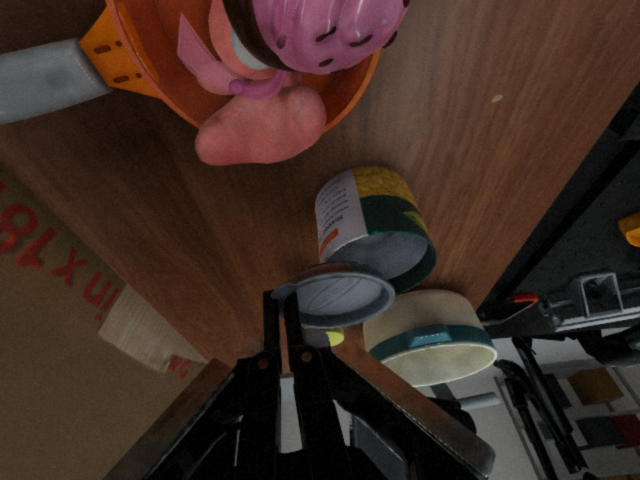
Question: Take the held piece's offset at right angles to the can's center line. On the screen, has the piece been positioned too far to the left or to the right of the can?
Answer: It has been positioned too far to the left.
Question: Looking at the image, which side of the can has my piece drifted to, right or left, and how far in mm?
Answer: Left, 27 mm
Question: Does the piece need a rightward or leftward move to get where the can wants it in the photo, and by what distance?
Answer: Rightward, 27 mm
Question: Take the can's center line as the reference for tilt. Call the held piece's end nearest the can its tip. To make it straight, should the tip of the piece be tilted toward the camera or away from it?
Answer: The tip should be tilted 1.6° away from the camera.
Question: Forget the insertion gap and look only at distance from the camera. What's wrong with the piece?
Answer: Too far from the camera.
